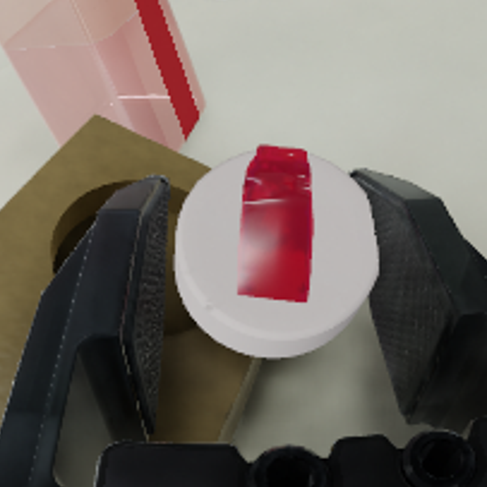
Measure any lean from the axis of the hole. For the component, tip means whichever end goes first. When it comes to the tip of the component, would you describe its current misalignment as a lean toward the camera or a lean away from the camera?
Away
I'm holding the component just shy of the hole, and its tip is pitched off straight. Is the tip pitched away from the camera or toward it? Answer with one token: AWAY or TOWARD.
AWAY
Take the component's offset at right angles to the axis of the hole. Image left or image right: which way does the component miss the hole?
Image right
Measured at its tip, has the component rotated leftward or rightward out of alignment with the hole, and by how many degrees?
Rightward, 7°
